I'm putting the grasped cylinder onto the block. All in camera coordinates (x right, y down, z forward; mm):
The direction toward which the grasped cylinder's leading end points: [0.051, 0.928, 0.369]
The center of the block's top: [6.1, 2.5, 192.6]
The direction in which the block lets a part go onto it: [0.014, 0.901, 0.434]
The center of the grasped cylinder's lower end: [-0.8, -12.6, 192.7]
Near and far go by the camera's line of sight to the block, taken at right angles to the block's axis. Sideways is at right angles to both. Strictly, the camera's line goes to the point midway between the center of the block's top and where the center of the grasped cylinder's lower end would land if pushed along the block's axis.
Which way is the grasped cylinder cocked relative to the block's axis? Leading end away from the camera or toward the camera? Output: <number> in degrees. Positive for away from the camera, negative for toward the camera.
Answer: -4
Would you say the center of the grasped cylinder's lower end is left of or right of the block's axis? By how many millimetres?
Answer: Left, 6.8 mm
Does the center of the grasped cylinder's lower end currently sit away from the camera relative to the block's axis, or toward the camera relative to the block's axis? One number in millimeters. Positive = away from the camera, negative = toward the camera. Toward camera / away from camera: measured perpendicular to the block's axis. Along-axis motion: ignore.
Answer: 6.6
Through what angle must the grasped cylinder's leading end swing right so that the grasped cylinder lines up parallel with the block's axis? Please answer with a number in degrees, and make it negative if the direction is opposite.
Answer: -2
